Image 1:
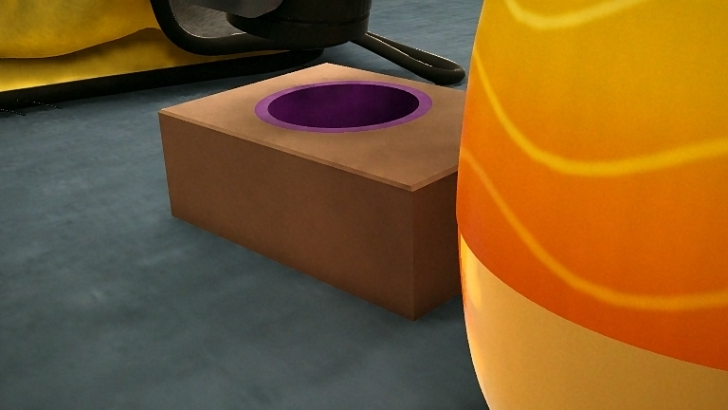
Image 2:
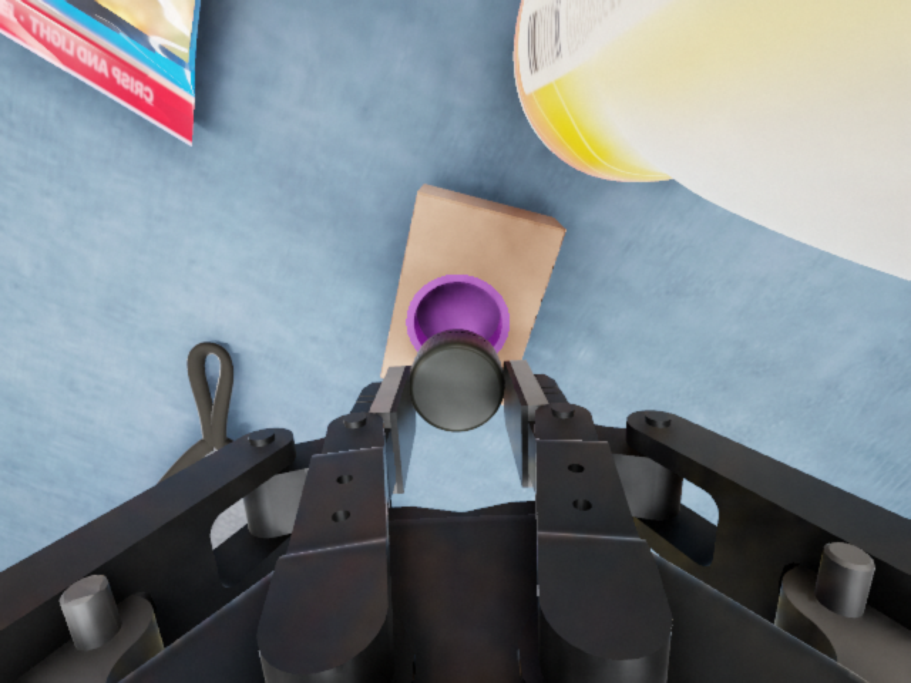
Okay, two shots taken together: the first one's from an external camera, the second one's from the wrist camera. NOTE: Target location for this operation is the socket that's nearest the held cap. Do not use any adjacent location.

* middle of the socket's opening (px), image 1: [343, 104]
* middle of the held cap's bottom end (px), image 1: [297, 22]
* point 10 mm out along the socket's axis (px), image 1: [341, 56]
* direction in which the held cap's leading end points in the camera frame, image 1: [-0.11, 0.87, 0.47]
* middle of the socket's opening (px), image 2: [457, 324]
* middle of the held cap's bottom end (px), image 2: [457, 371]
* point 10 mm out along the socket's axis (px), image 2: [457, 335]
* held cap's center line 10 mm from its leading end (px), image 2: [456, 381]
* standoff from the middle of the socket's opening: 16.1 mm
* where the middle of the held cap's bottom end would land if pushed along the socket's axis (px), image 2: [458, 350]
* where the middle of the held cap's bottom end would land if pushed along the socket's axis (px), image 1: [302, 98]
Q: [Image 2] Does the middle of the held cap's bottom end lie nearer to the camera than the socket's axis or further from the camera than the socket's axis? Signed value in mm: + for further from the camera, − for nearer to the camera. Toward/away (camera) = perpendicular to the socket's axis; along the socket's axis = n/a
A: +10.1
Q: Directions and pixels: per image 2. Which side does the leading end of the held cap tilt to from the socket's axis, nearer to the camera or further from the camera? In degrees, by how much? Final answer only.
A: further, 10°
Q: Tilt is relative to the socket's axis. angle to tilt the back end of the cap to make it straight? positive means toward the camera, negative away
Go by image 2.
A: -10°
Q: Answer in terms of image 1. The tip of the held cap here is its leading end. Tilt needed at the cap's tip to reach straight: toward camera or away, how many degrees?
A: Toward, 6°
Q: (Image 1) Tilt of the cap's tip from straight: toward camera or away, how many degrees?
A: Away, 6°
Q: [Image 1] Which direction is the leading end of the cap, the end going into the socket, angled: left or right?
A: left
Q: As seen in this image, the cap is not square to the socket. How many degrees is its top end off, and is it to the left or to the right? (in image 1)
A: 8 degrees, to the right
